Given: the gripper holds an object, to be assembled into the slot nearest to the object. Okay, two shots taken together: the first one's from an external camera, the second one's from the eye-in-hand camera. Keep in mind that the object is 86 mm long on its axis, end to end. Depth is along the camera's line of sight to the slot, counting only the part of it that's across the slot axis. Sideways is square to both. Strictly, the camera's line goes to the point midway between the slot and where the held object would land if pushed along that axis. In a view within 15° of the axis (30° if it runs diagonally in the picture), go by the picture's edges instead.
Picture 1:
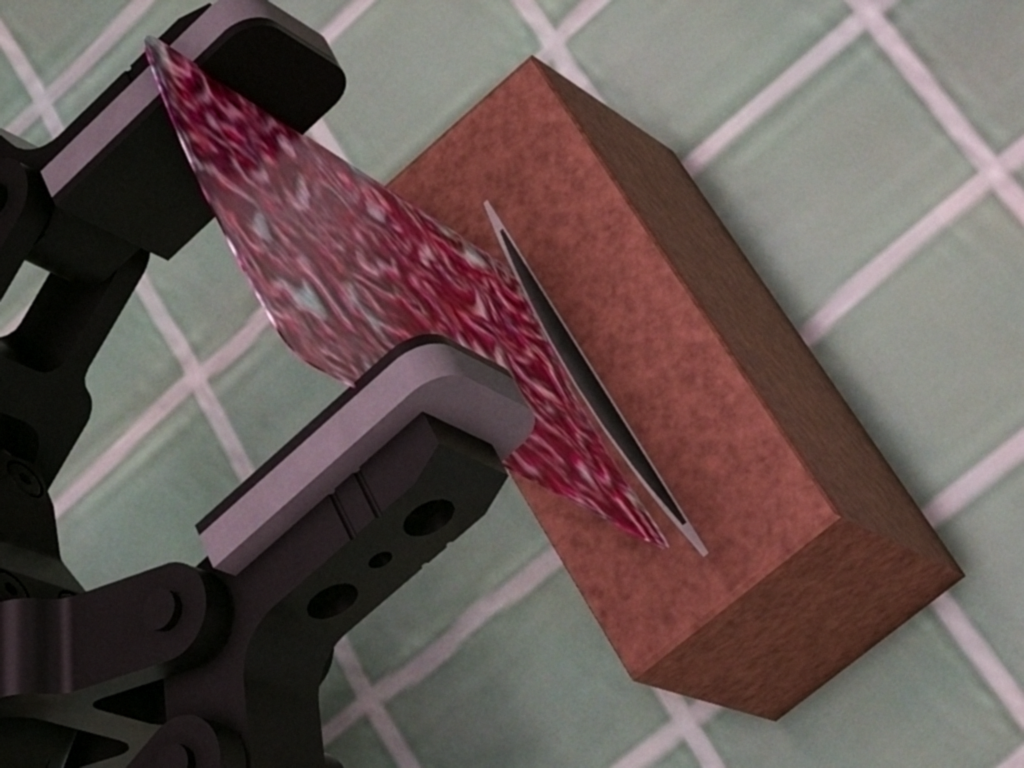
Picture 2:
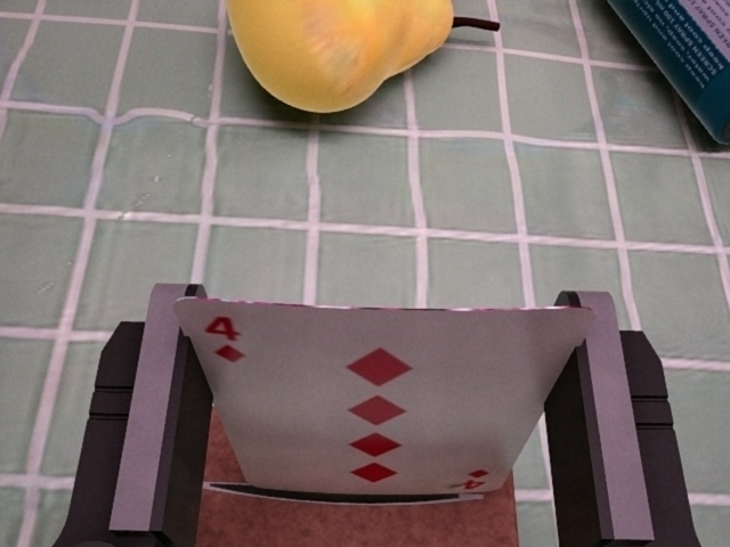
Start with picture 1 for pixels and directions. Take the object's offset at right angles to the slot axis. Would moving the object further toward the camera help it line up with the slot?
No
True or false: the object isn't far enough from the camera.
True
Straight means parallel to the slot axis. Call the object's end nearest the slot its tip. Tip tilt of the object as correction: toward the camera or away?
As correction, the tip should be tilted 5° away from the camera.
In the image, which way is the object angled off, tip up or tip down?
Tip down
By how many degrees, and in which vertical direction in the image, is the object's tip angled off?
3° down
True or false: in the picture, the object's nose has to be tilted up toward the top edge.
True
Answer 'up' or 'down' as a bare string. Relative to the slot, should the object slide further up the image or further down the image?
up
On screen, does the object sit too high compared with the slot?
No
